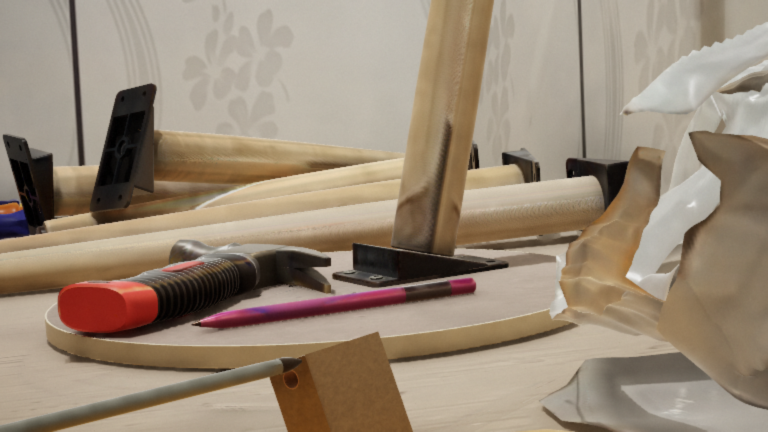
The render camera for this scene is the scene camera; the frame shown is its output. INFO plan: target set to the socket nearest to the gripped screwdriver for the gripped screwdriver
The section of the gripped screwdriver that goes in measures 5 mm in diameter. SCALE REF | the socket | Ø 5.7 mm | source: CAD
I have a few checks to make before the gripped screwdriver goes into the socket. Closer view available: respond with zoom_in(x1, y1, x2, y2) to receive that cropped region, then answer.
zoom_in(230, 300, 330, 400)
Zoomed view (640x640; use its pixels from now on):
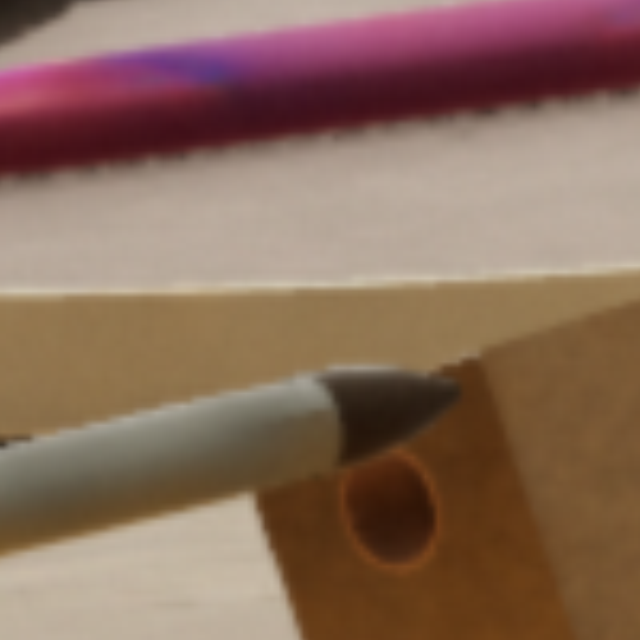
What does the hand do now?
Tilt the gripped screwdriver's rear end 3° toward the bottom of the picture and 5° toward the viewer, pivoting on its leading end. Move the gripped screwdriver 4.5 mm toward the bottom of the picture and 8.1 mm away from the viewer. Then guide it straight in.
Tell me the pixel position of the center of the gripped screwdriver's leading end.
(452, 391)
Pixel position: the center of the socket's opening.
(390, 508)
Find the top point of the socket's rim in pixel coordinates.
(372, 453)
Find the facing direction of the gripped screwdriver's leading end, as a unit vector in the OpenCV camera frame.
[0.66, -0.10, 0.74]
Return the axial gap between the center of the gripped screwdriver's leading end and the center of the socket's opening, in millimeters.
2.2
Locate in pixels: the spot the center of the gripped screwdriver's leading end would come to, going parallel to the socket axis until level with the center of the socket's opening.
(480, 382)
